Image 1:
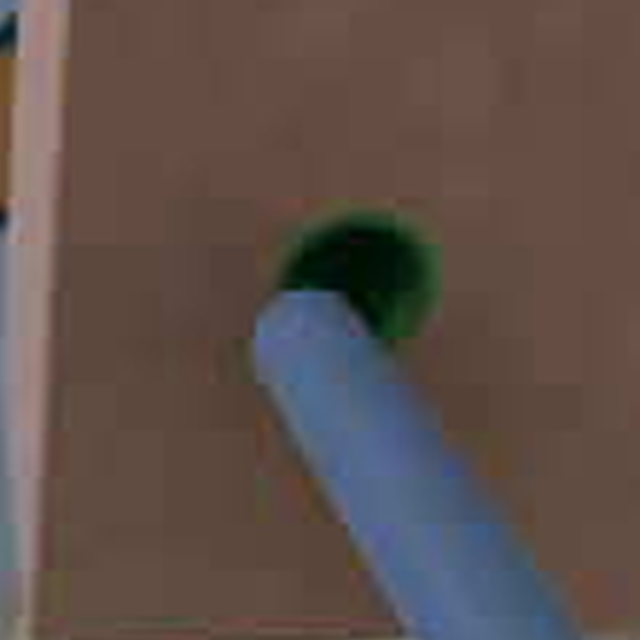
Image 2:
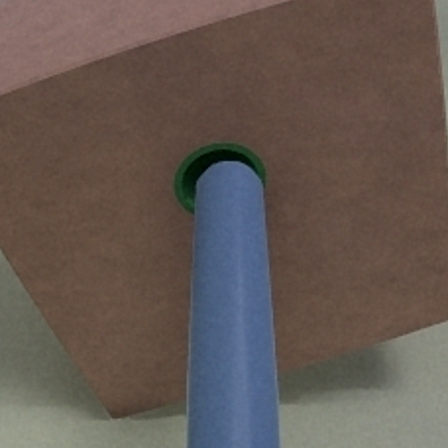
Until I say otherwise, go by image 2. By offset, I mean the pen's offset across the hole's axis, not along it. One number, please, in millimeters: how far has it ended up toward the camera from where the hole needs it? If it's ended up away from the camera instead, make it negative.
+8.0 mm

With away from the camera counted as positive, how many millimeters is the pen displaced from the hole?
-8.0 mm

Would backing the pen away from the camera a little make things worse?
No

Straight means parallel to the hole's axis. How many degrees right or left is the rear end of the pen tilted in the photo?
11° left.

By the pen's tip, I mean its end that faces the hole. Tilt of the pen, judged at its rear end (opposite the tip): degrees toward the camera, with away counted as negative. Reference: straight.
-18°

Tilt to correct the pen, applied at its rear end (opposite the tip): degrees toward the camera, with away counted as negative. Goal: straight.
18°
